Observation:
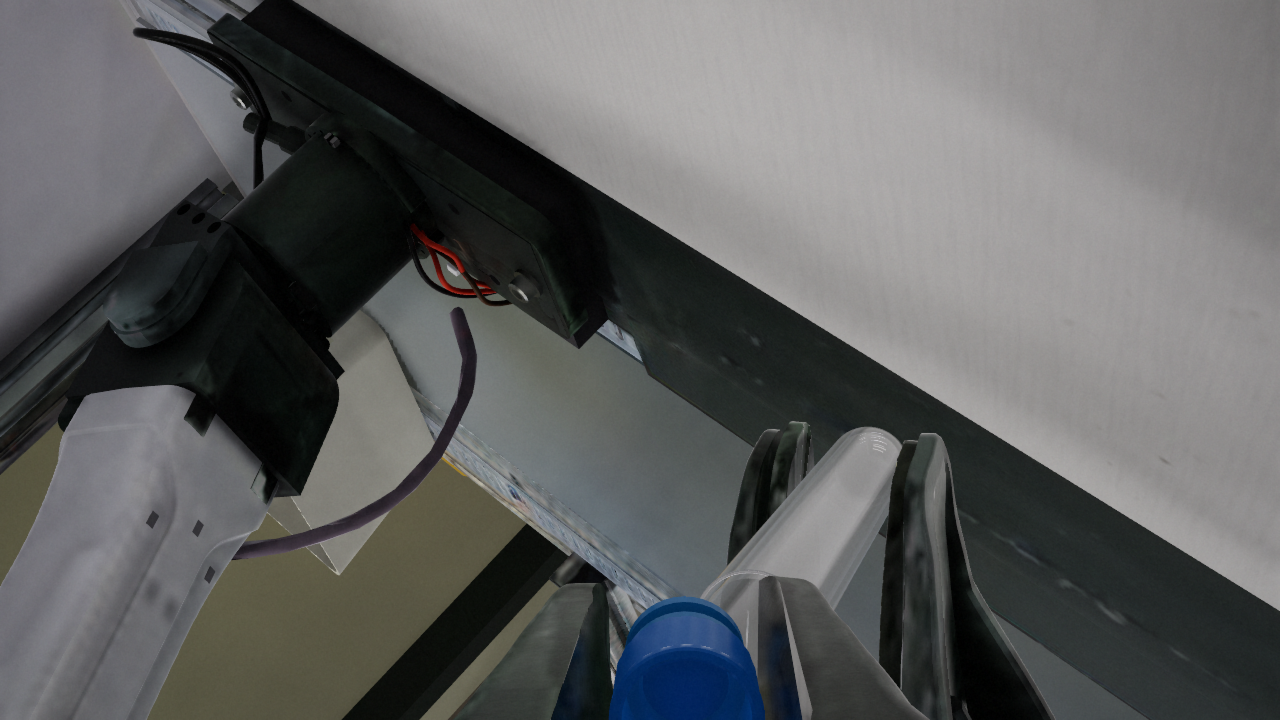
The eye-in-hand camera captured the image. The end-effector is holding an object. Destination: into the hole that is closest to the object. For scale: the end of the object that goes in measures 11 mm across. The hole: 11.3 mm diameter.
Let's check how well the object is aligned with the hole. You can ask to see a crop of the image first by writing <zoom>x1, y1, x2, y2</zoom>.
<zoom>540, 390, 870, 720</zoom>
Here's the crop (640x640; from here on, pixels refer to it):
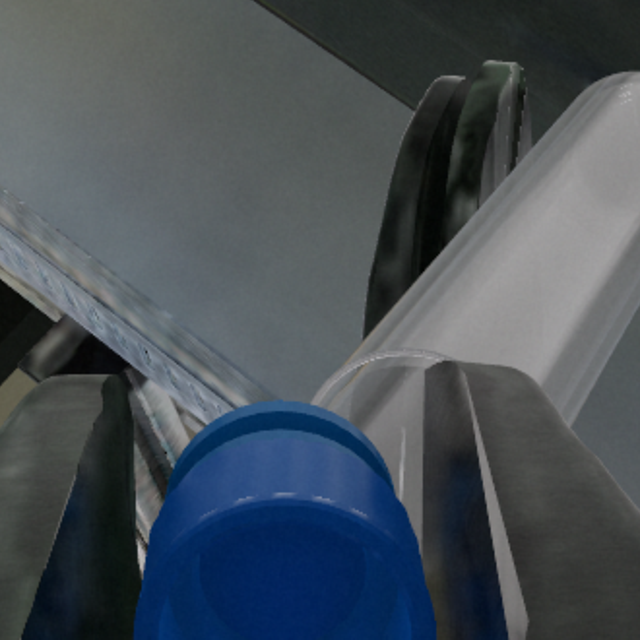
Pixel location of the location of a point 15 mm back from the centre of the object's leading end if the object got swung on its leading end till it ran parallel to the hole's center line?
[185, 615]
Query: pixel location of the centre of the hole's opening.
[413, 464]
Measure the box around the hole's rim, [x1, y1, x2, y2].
[305, 356, 522, 570]
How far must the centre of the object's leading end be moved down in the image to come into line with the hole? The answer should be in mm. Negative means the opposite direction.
1.4
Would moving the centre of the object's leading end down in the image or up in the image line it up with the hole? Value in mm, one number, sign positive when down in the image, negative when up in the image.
1.4
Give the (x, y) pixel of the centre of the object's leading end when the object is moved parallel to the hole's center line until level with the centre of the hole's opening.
[336, 430]
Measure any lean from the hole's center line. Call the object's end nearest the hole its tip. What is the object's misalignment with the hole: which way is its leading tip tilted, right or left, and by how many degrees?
Left, 16 degrees
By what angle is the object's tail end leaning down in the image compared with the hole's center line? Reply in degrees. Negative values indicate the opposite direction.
1
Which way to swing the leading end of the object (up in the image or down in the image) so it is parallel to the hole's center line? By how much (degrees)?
Down, 1°
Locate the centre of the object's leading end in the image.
[280, 499]
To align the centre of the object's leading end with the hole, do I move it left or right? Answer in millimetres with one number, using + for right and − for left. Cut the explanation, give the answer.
4.0
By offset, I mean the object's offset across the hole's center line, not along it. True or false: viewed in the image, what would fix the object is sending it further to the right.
True
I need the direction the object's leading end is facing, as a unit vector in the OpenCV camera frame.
[0.02, -0.18, 0.98]
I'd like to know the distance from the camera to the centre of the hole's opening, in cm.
15.5 cm
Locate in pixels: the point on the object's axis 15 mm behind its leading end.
[284, 627]
